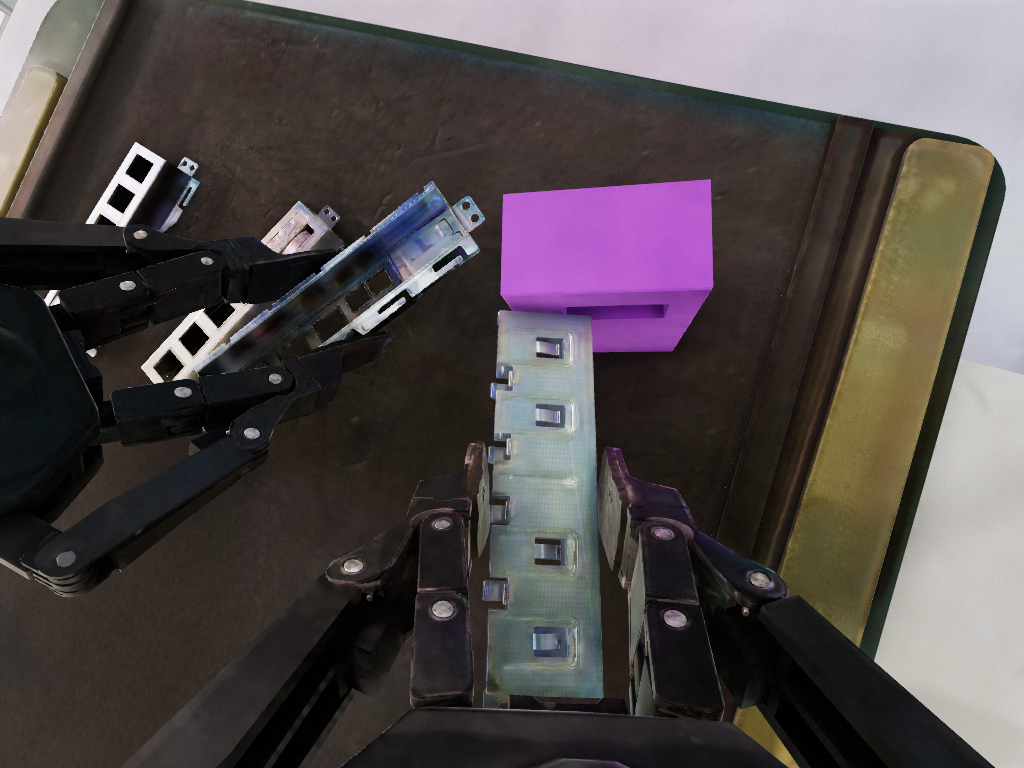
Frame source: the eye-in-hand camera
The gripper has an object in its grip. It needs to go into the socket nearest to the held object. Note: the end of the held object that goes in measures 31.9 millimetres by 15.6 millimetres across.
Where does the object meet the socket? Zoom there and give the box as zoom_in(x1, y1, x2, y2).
zoom_in(320, 240, 750, 670)
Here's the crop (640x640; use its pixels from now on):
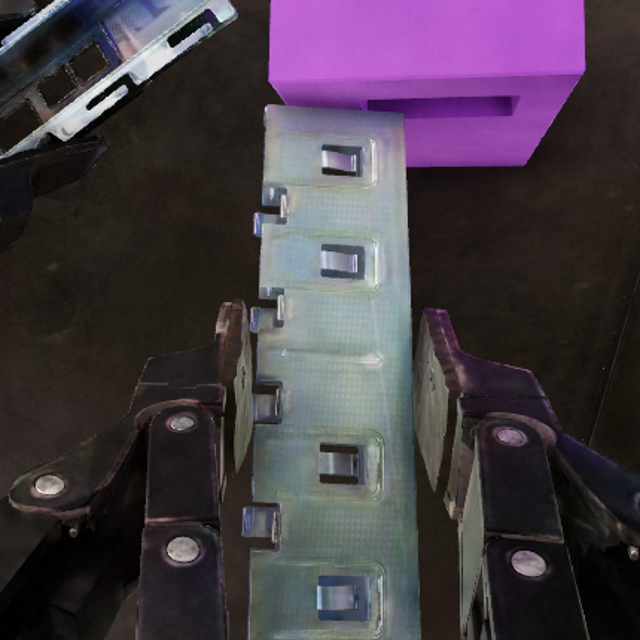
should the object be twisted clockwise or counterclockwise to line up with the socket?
counterclockwise
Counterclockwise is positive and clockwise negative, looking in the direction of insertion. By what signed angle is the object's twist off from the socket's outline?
-14°
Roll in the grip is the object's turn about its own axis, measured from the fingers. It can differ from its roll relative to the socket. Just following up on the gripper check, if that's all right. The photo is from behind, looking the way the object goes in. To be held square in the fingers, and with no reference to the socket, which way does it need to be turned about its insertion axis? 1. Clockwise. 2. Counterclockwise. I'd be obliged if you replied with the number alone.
2
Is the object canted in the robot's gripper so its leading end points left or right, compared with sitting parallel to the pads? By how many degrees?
right, 1°
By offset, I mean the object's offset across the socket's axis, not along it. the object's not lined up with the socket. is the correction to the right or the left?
to the right
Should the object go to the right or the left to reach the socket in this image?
The right
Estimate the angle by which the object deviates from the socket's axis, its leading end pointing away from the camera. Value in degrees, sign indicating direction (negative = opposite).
12
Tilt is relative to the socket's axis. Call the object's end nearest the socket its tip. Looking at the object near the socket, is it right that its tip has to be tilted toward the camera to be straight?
Yes
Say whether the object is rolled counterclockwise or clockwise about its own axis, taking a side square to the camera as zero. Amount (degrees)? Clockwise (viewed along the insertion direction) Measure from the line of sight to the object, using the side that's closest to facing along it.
clockwise, 6°
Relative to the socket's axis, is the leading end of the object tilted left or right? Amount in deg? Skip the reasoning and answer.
0°
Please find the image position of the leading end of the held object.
[331, 117]
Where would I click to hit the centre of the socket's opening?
[437, 108]
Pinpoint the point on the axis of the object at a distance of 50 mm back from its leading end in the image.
[326, 329]
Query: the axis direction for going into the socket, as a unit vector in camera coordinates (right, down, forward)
[0.02, -0.99, 0.11]
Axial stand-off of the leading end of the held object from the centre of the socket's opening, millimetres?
1.9 mm
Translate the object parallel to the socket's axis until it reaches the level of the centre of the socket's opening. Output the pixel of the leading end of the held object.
[331, 109]
